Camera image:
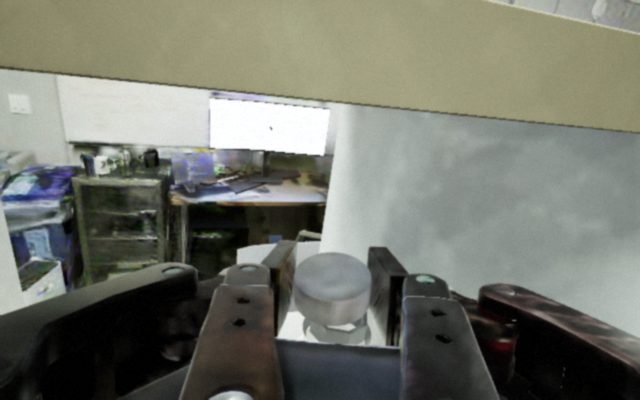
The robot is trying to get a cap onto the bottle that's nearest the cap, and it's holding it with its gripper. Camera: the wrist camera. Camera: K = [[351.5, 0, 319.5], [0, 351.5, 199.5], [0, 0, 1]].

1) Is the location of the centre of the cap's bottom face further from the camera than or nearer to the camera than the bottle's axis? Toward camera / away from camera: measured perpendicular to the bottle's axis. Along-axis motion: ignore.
Nearer
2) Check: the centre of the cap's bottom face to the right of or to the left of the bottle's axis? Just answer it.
Left
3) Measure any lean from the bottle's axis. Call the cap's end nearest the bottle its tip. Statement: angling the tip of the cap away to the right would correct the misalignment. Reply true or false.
false
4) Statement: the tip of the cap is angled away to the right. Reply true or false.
true
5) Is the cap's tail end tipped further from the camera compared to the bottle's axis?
No
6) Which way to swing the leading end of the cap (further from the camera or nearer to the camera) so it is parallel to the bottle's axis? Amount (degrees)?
6 deg nearer
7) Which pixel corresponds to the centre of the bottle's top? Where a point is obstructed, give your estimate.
[339, 312]
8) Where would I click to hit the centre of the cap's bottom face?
[331, 298]
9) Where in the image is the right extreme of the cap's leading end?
[369, 302]
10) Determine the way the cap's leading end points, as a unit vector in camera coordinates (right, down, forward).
[-0.01, 0.90, 0.44]
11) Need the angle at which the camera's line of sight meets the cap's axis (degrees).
48
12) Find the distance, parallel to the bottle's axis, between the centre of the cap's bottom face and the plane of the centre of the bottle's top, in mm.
7.9 mm
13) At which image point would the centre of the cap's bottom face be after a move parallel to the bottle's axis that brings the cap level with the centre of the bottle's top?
[329, 315]
